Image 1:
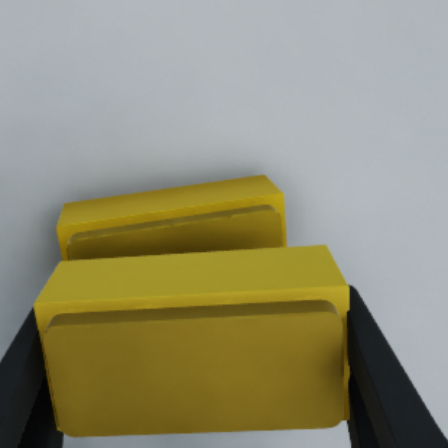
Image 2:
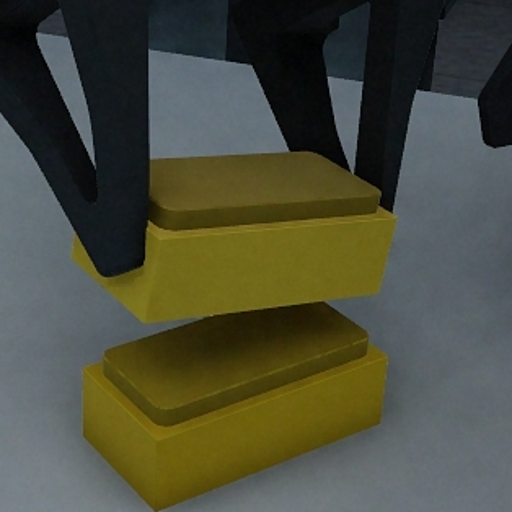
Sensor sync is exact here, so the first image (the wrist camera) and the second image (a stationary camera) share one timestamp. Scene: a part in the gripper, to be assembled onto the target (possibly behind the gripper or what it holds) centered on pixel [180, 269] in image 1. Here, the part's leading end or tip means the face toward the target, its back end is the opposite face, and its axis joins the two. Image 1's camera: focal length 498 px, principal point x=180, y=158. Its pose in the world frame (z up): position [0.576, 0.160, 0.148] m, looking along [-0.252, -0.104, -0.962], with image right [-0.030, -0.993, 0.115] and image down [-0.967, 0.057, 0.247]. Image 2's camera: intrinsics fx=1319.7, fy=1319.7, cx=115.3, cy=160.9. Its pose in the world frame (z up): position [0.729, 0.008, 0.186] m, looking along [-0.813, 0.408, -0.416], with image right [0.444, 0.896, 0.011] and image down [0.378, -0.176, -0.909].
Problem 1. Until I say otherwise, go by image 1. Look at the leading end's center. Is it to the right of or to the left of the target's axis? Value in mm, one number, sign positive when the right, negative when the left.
1
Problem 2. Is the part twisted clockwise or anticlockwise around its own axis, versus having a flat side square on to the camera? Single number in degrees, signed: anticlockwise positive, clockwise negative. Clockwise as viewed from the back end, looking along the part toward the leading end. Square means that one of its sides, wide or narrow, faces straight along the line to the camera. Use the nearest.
7.1
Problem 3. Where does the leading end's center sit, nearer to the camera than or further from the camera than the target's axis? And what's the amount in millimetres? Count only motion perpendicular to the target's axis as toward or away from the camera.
Further, 4 mm
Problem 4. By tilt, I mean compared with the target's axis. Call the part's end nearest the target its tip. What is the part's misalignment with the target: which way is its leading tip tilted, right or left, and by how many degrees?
Right, 9.6 degrees
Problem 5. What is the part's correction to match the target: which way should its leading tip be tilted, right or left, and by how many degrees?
Left, 9.6 degrees
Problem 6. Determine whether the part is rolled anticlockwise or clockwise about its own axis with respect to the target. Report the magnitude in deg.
Clockwise, 1.0°
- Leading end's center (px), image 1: x=196, y=311
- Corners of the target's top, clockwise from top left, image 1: x=63, y=240, x=282, y=207, x=287, y=296, x=80, y=330
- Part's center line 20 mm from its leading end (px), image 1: x=193, y=366
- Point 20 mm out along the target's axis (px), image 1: x=190, y=308
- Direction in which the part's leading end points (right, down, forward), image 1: [0.05, -0.26, 0.96]
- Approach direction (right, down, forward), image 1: [-0.12, -0.25, 0.96]
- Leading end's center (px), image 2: x=226, y=276
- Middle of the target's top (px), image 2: x=238, y=343
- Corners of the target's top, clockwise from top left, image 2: x=95, y=350, x=303, y=284, x=377, y=336, x=161, y=412
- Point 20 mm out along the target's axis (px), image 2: x=242, y=266
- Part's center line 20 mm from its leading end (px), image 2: x=243, y=194
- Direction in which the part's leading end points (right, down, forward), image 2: [-0.16, 0.93, 0.34]
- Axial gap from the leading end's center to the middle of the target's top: 16 mm
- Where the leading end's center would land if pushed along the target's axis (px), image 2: x=223, y=338
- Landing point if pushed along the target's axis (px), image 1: x=187, y=279
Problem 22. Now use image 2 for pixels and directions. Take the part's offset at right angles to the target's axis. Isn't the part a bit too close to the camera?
No
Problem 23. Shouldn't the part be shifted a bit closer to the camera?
Yes
